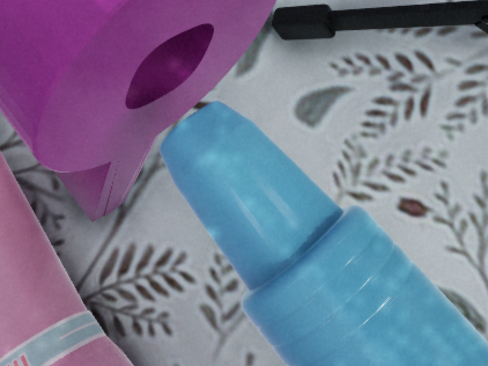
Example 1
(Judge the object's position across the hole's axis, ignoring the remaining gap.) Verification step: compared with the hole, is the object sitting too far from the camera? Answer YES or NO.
NO
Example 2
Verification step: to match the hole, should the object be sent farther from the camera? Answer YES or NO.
YES
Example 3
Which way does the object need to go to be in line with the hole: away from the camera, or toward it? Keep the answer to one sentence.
It needs to go away from the camera.
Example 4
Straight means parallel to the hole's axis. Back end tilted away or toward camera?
away
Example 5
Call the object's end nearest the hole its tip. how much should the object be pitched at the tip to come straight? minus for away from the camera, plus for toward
-5.1°
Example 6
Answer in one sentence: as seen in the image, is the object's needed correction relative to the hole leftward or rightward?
Its needed correction is rightward.
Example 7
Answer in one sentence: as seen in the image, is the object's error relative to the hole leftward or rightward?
Its error is leftward.
